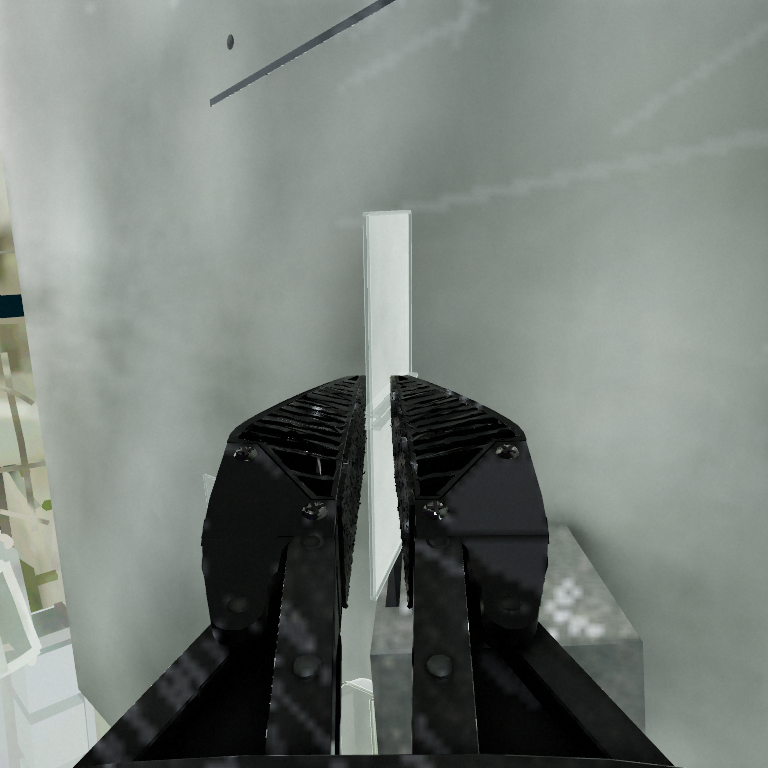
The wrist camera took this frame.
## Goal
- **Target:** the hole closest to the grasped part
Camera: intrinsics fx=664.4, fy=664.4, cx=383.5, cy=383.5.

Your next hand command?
Swing the grasped part's rear end 3.4 degrees left and 8.0 degrees to the far side, pivoting on its leading end. Twist it 12.4 degrees counterclockwise, as seen from its rear end. Move the grasped part 5 mm to the far side. Then push it straight in.
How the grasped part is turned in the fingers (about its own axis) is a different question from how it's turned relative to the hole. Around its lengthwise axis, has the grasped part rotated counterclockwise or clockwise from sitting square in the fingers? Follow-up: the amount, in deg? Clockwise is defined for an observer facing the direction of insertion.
Clockwise, 14.9 degrees
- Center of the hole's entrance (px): [395, 571]
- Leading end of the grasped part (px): [393, 560]
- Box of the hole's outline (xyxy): [385, 543, 403, 607]
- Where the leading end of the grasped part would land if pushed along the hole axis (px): [394, 578]
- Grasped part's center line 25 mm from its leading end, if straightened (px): [387, 484]
